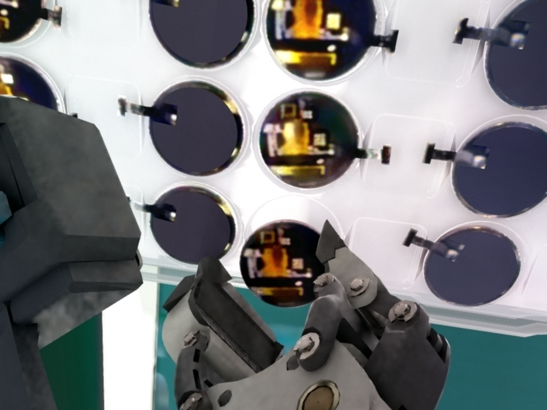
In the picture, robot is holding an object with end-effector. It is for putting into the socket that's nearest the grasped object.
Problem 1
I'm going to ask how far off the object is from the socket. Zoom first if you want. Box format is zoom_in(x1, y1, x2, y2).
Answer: zoom_in(200, 140, 390, 330)
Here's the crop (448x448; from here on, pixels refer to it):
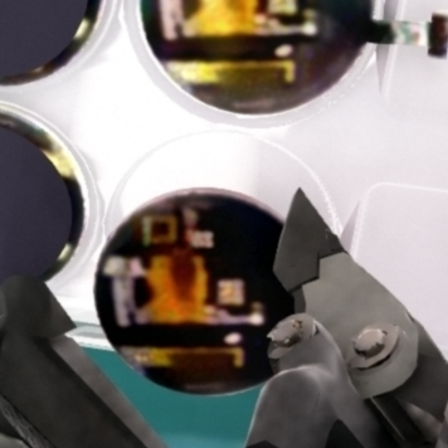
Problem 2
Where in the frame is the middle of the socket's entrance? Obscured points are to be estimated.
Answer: (221, 238)
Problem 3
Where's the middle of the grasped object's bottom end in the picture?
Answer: (206, 291)
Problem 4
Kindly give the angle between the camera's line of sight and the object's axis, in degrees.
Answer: 26
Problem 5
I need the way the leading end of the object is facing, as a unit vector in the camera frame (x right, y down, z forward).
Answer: [0.09, -0.32, 0.94]
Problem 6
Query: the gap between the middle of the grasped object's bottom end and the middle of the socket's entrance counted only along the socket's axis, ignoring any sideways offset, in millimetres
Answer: 14
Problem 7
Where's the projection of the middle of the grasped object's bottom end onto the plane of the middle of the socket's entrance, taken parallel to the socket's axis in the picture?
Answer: (211, 257)
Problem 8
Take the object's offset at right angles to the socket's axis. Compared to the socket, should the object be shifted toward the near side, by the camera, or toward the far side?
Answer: Toward the near side, 5 mm.
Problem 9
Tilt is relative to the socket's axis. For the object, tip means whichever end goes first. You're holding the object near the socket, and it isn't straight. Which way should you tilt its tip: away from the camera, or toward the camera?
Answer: toward
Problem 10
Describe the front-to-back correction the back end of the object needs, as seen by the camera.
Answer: Leaning away from the camera
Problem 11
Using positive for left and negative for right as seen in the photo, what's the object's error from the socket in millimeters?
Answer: +2 mm
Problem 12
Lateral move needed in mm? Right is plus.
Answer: 2 mm
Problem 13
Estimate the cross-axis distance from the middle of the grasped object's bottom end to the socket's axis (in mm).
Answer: 5
